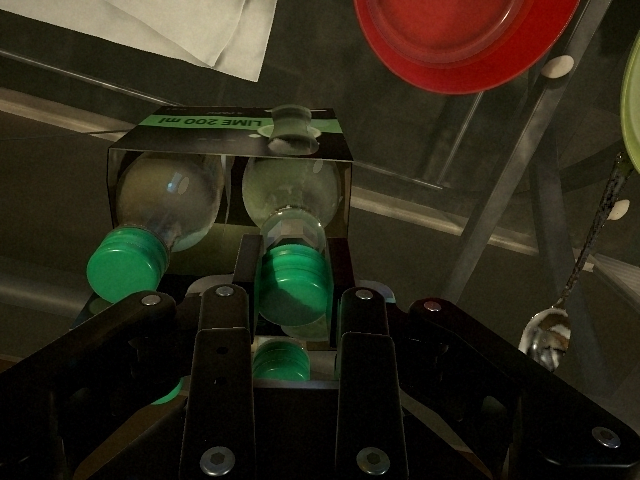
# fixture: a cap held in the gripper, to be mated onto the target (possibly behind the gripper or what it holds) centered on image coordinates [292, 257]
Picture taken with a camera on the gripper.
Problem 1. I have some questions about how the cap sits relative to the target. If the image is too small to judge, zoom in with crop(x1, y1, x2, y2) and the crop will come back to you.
crop(230, 200, 370, 340)
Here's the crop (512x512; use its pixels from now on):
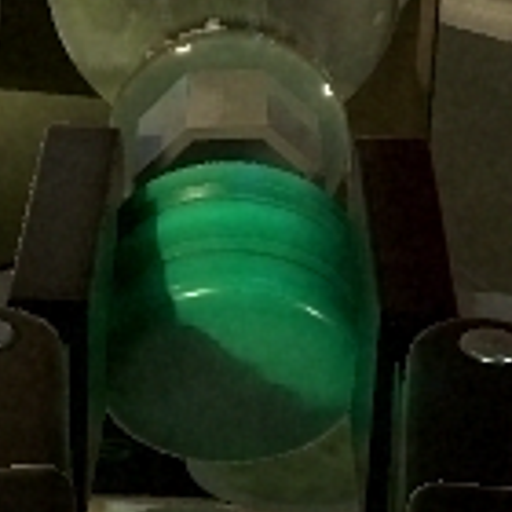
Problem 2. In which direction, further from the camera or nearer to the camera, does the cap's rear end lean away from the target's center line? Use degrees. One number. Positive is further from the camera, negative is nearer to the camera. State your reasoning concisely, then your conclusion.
If it were straight, the cap would be seen about 30° from end-on
It's seen about 46° from end-on
Its rear end leans 46 - 30 = 16° further from the camera, so its leading end points nearer to the camera
So: 16
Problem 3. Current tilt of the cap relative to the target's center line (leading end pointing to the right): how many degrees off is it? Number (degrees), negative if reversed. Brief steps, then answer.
Leading end at [230, 255]
10 mm back along its center line: [230, 331]
If it were straight, that would be at [230, 309]
The difference has a component of 0.0 px to the left
At about 10.72 px/mm, that's 0.0 / 10.72 = 0.0 mm
Its rear end leans asin(0.0 / 10) = 0° that way
So: 0
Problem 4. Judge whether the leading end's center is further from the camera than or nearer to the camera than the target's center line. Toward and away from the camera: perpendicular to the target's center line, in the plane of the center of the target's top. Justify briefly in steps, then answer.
Leading end at [230, 255], target at [230, 211]
Gap along the axis ≈ 5.4 mm
Pushed straight on, it lands at [230, 228]
Its miss has a component of 16.7 px further from the camera
Scale that way ≈ 8.69 px/mm
Offset = 16.7 / 8.69 = 1.9 mm
So: Further
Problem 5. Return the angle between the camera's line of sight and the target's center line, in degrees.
29
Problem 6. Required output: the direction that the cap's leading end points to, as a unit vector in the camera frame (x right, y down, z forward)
[-0.04, -0.67, 0.74]
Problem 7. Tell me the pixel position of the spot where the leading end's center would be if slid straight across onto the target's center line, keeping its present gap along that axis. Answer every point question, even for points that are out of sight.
[229, 238]
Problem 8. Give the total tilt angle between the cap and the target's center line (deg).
15
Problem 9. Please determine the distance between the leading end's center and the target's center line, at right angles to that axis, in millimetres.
1.9
